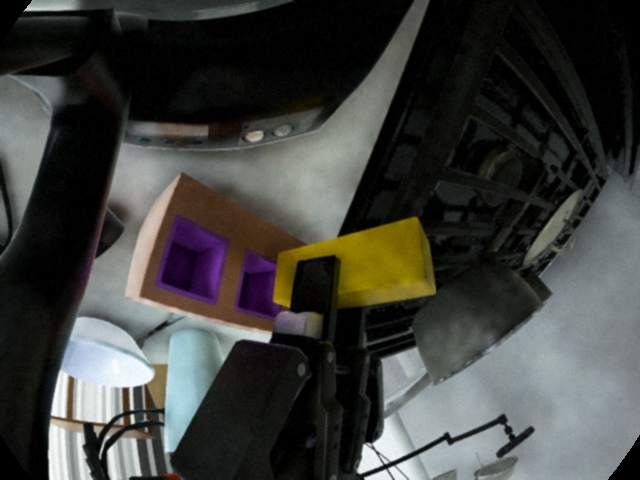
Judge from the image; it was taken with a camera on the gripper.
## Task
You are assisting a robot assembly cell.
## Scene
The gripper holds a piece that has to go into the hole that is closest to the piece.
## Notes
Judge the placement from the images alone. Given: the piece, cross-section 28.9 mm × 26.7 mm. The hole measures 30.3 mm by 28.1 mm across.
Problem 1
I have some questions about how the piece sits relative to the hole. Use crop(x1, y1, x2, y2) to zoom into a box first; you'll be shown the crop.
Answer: crop(100, 120, 450, 470)
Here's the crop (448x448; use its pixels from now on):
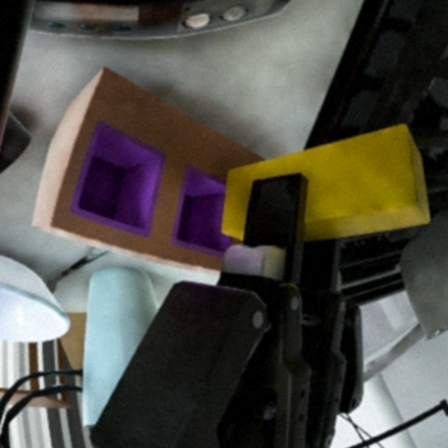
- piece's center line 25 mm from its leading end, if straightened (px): (286,204)
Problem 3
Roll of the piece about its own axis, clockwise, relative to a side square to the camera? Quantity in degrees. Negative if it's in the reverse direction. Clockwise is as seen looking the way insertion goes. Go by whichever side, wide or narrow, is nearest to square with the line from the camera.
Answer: 23.3
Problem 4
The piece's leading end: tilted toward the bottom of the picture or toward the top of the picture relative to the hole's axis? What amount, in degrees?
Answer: 2.4° down
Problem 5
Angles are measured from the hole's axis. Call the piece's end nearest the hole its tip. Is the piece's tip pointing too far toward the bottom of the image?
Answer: Yes
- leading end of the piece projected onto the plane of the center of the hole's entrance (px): (231,210)
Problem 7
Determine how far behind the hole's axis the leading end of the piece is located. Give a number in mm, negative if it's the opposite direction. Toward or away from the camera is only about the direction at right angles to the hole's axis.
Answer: 14.4
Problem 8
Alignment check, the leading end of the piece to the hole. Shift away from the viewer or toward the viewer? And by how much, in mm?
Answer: 14.4 mm toward
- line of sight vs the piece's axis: 51.8°
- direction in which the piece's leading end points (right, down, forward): [-0.84, 0.23, 0.49]
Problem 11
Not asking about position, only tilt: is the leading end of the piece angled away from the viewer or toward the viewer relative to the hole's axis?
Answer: toward
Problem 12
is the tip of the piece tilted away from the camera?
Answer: no
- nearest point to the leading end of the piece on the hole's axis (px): (219,211)
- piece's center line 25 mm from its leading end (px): (290,201)
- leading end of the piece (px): (243,209)
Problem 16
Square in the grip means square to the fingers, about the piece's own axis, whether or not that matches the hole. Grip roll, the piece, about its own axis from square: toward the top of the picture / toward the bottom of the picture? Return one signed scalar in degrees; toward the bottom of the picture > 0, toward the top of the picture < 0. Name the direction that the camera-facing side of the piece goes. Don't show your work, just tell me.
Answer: 0.6
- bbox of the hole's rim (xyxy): [176, 169, 235, 252]
